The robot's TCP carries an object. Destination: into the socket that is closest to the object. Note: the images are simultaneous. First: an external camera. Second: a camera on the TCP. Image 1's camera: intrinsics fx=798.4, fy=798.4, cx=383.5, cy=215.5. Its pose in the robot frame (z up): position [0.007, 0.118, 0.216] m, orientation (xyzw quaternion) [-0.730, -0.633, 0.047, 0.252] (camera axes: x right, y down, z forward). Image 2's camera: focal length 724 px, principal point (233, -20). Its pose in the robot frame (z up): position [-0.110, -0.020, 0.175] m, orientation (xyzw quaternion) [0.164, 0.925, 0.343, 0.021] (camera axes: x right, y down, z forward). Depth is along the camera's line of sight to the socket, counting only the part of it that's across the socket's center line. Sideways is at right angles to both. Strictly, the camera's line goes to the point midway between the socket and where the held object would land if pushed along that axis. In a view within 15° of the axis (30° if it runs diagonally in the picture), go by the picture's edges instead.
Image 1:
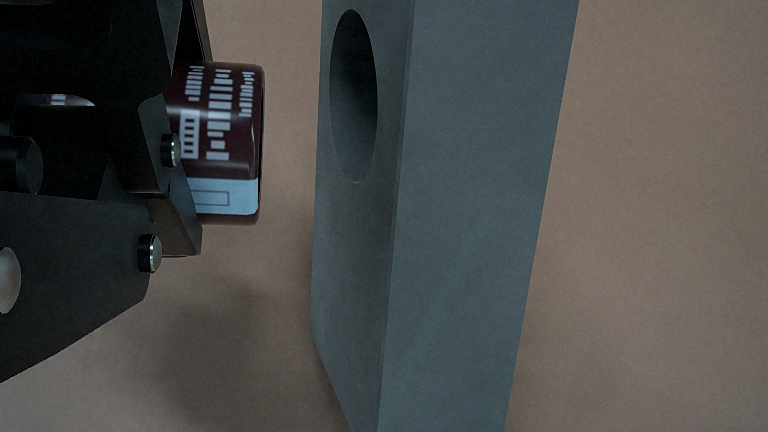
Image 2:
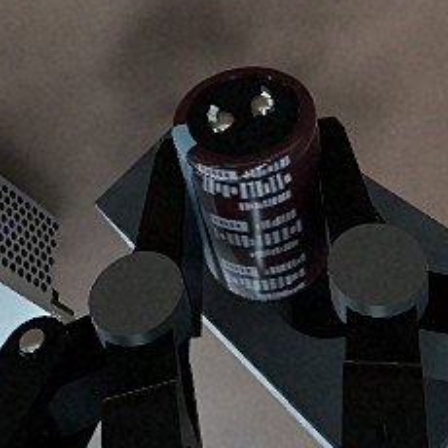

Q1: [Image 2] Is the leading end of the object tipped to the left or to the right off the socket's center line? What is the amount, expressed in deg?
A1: 12.2 deg left
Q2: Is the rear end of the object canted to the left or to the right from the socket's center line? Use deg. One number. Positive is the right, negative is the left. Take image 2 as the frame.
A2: +12.2
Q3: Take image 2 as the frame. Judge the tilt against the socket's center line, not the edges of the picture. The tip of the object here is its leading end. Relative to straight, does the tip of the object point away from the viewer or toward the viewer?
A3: toward
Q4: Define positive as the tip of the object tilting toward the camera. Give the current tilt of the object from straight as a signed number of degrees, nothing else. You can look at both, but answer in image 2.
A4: 3.3
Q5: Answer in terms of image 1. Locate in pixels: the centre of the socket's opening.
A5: (350, 97)
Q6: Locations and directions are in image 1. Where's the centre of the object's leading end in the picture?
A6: (261, 146)
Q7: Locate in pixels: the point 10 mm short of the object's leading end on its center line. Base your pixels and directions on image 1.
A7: (209, 143)
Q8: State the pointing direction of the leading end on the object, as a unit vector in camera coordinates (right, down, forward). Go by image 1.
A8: [0.99, 0.04, 0.13]
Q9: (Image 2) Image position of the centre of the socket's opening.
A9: (330, 268)
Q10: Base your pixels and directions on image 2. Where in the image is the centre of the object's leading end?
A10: (268, 244)
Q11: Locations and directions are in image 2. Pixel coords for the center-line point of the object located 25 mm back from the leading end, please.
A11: (255, 177)
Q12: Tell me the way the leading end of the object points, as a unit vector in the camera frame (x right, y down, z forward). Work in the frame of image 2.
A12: [0.15, 0.82, 0.55]
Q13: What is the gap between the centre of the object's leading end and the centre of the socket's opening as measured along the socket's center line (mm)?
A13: 20.7
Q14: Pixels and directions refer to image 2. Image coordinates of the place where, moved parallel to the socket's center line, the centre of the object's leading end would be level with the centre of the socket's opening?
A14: (290, 281)
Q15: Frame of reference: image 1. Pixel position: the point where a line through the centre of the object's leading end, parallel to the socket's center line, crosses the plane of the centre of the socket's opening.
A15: (362, 142)
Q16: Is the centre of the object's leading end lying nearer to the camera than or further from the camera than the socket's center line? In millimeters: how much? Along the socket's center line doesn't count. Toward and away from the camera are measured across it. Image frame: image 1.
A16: 6.9 mm nearer
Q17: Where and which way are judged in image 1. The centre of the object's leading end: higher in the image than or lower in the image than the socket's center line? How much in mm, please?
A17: 9.2 mm lower
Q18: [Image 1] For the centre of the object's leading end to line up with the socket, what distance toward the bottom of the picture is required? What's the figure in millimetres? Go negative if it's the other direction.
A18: -9.2
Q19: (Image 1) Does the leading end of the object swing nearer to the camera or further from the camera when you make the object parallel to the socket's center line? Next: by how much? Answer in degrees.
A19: 11.5 deg further
